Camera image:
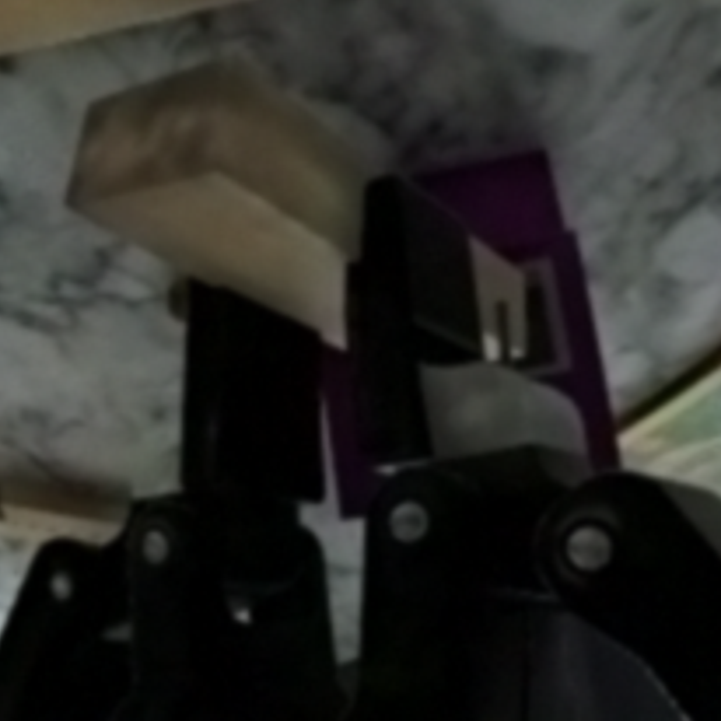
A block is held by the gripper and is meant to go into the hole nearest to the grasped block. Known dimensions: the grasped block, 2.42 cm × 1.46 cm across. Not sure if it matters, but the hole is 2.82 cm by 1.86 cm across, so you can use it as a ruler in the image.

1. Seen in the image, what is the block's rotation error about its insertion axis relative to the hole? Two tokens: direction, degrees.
clockwise 5
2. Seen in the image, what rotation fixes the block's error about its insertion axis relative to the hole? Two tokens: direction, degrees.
anticlockwise 5
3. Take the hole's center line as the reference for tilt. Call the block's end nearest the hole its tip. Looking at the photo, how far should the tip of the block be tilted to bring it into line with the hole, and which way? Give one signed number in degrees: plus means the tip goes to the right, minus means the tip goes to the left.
-22°
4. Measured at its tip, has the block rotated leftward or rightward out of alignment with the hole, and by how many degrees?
Rightward, 22°
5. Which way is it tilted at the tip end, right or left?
right
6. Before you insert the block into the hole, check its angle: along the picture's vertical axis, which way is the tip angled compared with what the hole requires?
Down
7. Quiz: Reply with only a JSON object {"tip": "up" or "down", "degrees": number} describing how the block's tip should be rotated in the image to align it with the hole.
{"tip": "up", "degrees": 14}
